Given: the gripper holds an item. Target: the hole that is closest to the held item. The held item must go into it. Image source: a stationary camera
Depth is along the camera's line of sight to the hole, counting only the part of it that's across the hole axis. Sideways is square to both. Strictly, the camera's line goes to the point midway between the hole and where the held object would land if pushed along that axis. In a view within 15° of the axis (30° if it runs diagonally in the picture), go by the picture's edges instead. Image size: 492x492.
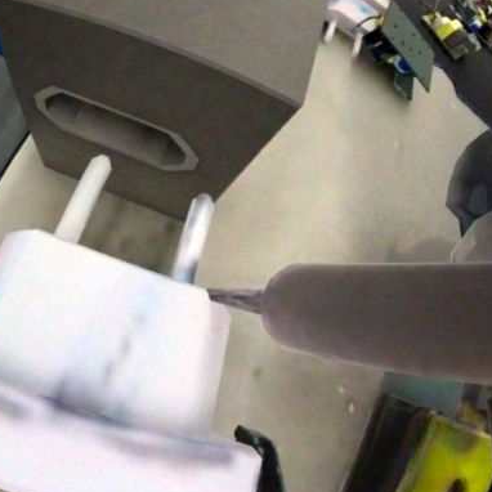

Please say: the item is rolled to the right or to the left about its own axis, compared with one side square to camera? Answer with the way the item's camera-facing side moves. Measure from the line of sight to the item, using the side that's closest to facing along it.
Left

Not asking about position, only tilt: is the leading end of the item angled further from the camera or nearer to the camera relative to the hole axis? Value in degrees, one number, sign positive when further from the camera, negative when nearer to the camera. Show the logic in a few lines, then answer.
If it were straight, the item would be seen about 67° from end-on
It's seen about 55° from end-on
Its rear end leans 67 - 55 = 12° nearer to the camera, so its leading end points further from the camera
So: 12

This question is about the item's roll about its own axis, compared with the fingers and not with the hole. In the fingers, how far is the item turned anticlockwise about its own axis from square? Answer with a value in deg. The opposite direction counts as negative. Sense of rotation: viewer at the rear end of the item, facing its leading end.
2

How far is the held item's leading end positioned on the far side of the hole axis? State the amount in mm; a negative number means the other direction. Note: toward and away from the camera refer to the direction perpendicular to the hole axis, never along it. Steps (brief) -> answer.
Leading end at [154, 177], hole at [112, 130]
Gap along the axis ≈ 13.6 mm
Pushed straight in, it lands at [182, 116]
Its miss has a component of 43.3 px nearer to the camera
Scale that way ≈ 2.4 px/mm
Offset = 43.3 / 2.4 = 18.0 mm
So: -18.0
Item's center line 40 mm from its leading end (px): [76, 419]
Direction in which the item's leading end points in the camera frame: [0.16, -0.85, 0.51]
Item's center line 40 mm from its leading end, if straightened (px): [75, 407]
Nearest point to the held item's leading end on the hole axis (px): [86, 181]
